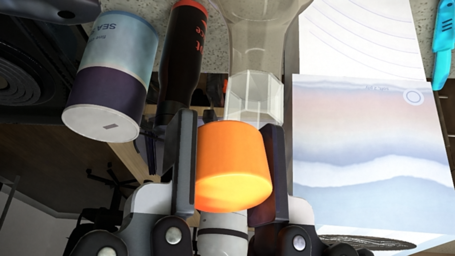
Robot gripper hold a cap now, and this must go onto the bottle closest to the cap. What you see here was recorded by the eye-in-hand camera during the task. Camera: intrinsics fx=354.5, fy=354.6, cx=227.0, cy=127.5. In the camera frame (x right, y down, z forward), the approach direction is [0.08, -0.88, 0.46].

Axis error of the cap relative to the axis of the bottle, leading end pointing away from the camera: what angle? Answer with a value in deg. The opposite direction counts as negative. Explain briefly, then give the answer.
Leading end at (223, 142)
20 mm back along its center line: (228, 189)
If it were straight, that would be at (218, 192)
The difference has a component of 2.3 px nearer to the camera
At about 0.85 px/mm, that's 2.3 / 0.85 = 2.7 mm
Its rear end leans asin(2.7 / 20) = 8° that way, so its leading end points further from the camera
=> 8
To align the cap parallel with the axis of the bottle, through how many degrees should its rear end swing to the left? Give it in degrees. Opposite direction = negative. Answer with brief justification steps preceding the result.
Leading end at (223, 142)
20 mm back along its center line: (228, 189)
If it were straight, that would be at (218, 192)
The difference has a component of 9.4 px to the right
At about 2.78 px/mm, that's 9.4 / 2.78 = 3.4 mm
Its rear end leans asin(3.4 / 20) = 10° that way, so its leading end points to the left
=> 10
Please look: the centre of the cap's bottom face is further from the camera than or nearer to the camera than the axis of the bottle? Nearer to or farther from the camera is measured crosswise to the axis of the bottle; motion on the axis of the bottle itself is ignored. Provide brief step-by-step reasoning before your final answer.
Leading end at (223, 142), bottle at (252, 124)
Gap along the axis ≈ 11.4 mm
Pushed straight on, it lands at (225, 117)
Its miss has a component of 5.8 px nearer to the camera
Scale that way ≈ 1.18 px/mm
Offset = 5.8 / 1.18 = 4.9 mm
=> Nearer
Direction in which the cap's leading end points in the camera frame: [-0.09, -0.81, 0.58]
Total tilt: 13 degrees
